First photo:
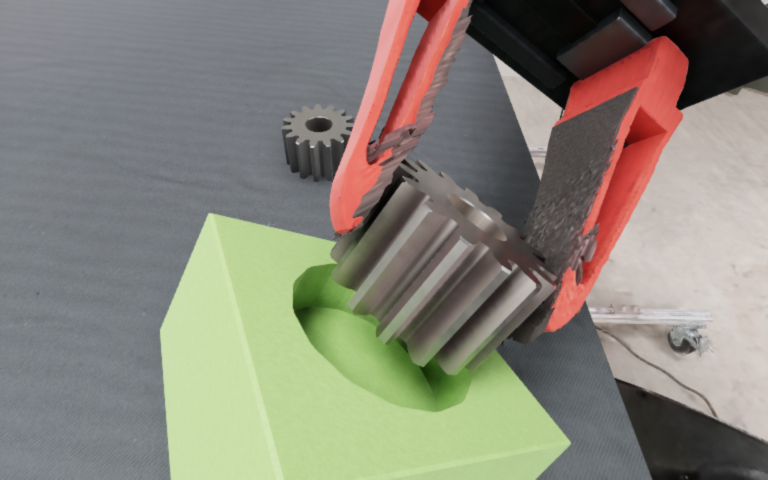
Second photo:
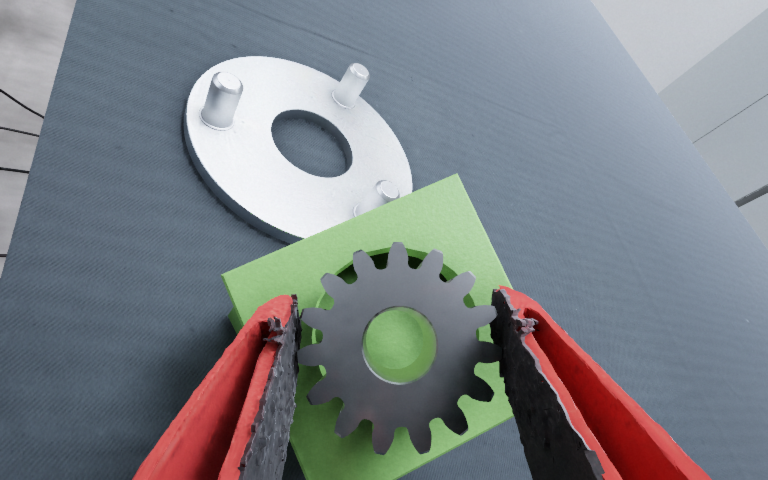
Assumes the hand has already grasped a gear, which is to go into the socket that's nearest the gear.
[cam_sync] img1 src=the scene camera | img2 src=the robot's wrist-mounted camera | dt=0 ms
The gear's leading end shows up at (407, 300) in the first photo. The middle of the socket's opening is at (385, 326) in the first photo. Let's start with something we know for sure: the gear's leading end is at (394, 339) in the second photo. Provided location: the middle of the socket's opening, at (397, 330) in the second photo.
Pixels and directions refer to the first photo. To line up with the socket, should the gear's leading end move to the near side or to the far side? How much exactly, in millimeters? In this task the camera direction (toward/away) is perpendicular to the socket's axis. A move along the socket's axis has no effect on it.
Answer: Near side, 2.3 mm
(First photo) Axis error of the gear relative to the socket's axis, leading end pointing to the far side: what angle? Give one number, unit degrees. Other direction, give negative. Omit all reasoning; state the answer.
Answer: 1
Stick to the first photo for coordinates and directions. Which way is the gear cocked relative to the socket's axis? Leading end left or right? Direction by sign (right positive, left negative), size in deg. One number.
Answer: -5
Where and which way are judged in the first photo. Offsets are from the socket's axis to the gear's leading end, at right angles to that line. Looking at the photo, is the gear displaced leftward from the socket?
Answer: No
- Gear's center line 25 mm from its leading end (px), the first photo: (475, 218)
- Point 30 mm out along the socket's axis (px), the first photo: (455, 222)
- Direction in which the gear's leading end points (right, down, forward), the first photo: [-0.56, 0.74, 0.37]
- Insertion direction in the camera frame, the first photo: [-0.49, 0.80, 0.35]
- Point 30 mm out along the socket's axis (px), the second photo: (415, 340)
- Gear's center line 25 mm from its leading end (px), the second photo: (399, 344)
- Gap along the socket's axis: 7.7 mm
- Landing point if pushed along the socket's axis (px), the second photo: (391, 336)
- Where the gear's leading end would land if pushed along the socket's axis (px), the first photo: (391, 324)
